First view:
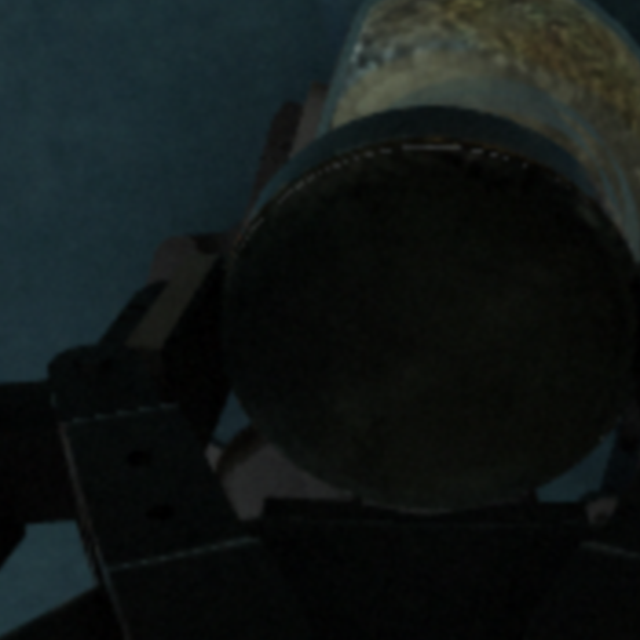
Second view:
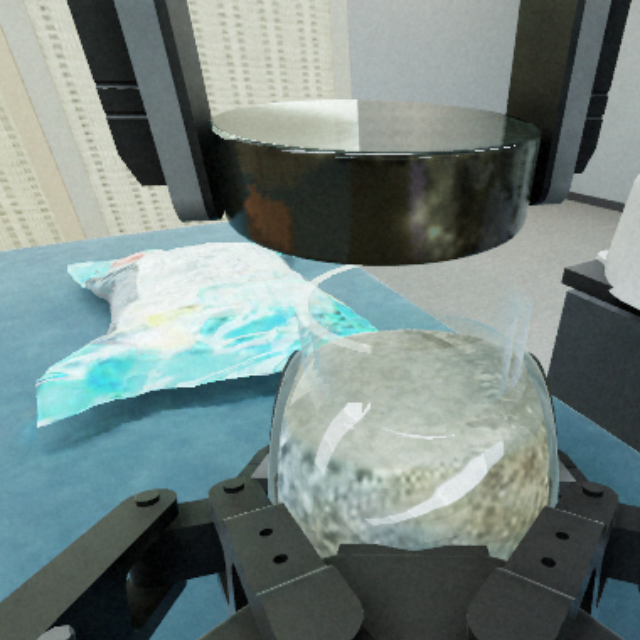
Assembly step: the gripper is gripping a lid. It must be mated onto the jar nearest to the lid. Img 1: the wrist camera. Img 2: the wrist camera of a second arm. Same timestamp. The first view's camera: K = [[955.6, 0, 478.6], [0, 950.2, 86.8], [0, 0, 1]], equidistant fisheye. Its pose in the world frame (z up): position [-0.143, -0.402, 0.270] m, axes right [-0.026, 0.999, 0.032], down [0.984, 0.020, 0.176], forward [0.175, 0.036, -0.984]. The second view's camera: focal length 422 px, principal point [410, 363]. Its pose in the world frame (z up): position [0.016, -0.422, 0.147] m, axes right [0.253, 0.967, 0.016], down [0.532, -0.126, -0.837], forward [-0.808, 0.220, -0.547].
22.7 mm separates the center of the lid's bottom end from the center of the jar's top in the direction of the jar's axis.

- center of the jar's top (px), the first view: [480, 250]
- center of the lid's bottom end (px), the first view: [434, 294]
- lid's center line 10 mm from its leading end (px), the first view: [433, 324]
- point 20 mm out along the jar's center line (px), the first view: [484, 291]
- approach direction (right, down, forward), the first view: [-0.03, -0.18, 0.98]
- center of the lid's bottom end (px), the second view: [379, 206]
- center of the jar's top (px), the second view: [413, 296]
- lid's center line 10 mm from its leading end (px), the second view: [378, 158]
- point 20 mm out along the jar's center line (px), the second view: [415, 217]
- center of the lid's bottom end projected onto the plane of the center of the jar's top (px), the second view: [381, 298]
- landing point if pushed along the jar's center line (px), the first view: [435, 248]
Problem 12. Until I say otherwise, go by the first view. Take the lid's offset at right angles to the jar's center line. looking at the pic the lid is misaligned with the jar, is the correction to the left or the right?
to the right
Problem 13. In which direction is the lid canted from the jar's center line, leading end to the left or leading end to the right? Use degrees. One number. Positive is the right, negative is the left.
0
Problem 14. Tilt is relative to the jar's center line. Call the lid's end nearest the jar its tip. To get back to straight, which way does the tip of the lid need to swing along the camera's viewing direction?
Away from the camera
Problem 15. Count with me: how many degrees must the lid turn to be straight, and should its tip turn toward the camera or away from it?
5 degrees, away from the camera.
